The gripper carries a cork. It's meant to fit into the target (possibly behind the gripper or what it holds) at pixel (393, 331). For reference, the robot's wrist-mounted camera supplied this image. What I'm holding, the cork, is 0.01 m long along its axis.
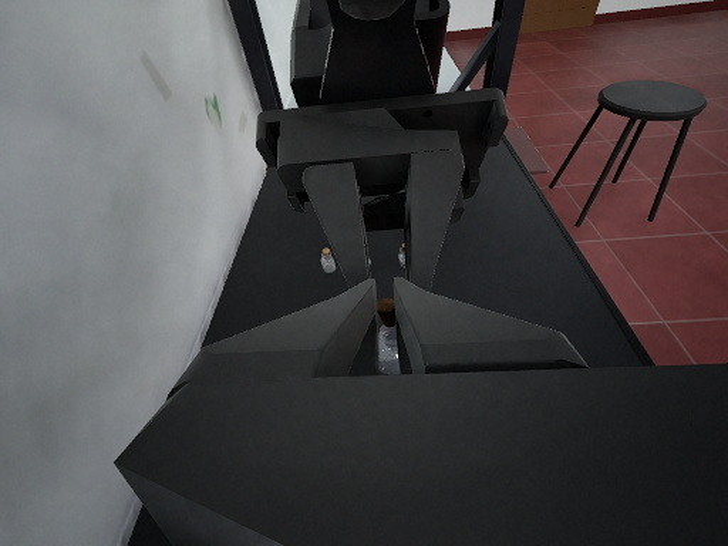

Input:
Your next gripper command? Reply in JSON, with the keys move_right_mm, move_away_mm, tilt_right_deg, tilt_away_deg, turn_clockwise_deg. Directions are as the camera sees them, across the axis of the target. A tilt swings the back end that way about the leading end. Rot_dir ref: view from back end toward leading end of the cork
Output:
{"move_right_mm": 0.5, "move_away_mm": -3.0, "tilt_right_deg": 11, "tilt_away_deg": -10, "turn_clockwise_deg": 0}
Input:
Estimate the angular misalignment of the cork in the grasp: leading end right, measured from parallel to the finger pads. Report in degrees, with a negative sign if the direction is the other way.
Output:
10
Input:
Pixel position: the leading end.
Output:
[391, 323]
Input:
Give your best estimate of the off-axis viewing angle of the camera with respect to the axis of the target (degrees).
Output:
32
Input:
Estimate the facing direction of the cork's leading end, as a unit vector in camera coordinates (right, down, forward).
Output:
[0.28, 0.76, 0.58]
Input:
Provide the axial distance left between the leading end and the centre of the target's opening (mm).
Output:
1.1
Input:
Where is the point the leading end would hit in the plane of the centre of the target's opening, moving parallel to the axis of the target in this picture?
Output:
[391, 324]
